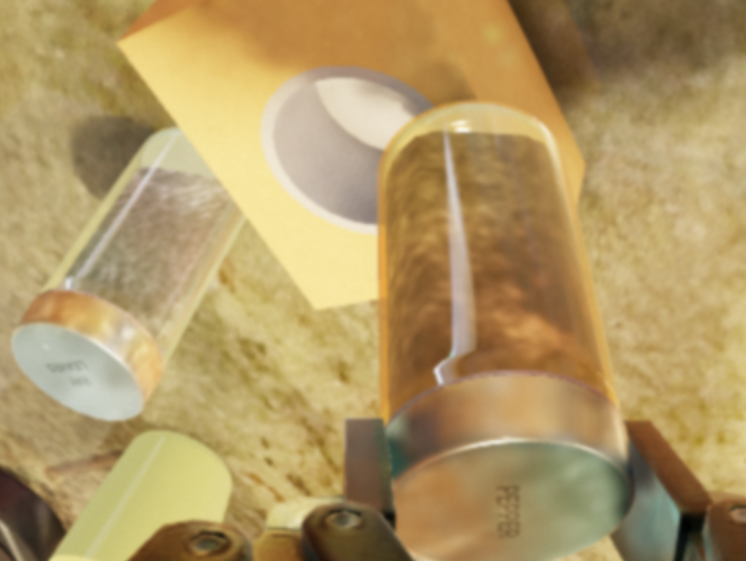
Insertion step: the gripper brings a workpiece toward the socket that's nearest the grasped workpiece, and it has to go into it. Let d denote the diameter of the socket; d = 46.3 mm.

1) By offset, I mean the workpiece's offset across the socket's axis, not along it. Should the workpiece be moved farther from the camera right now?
Yes

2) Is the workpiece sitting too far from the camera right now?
No

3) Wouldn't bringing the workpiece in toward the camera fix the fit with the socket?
No

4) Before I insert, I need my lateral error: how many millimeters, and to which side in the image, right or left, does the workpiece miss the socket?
26.1 mm, right

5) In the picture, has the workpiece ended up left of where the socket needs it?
No

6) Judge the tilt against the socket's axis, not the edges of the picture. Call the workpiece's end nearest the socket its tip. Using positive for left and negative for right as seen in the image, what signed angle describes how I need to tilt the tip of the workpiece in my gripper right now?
-15.9°

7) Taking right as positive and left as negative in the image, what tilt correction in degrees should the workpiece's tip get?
15.9°

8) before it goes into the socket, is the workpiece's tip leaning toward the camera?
no

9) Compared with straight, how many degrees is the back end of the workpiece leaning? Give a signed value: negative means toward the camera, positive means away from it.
-6.0°

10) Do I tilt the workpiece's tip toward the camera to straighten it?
Yes.
